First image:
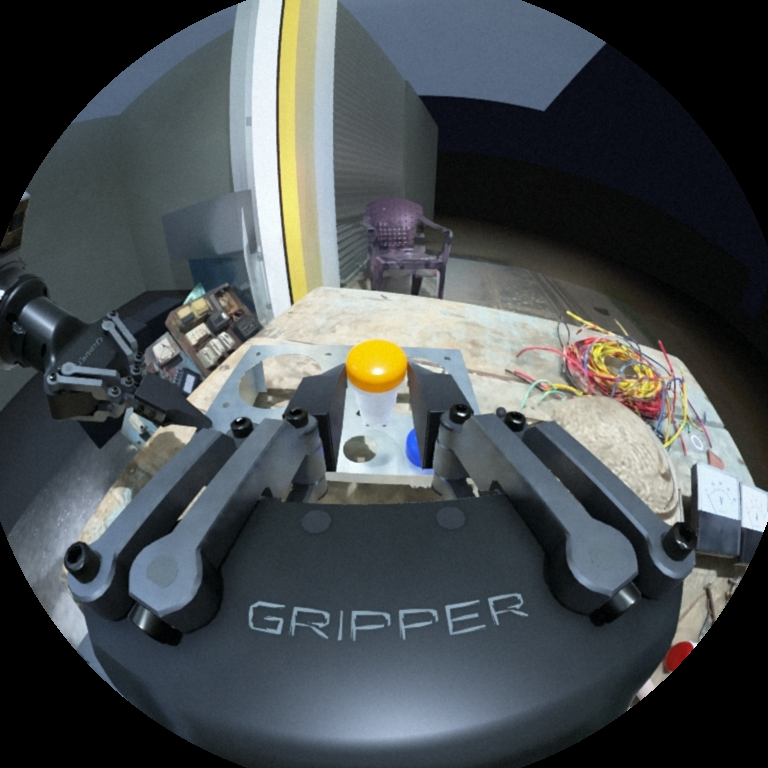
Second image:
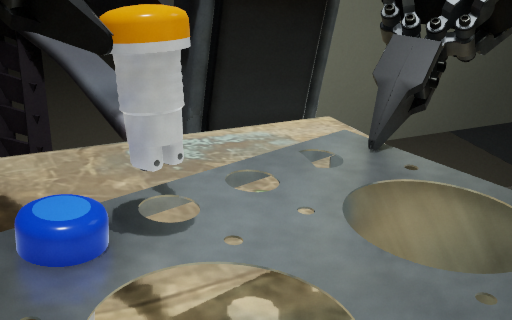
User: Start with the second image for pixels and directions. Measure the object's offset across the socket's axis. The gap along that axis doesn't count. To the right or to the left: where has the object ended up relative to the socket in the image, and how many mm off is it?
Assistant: To the left, 4.1 mm

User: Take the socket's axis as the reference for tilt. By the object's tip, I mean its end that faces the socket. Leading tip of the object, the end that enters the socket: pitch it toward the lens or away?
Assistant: Away

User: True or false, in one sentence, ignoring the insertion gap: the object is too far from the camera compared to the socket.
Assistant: False, it is not too far from the camera.

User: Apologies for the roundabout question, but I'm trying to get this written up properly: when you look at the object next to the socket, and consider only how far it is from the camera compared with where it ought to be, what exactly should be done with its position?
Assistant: Move it farther from the camera

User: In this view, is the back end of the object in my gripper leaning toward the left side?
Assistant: Yes

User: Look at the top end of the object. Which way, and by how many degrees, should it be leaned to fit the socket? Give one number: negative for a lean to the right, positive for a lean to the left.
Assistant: -6°

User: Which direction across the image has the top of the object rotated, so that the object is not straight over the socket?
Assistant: Left
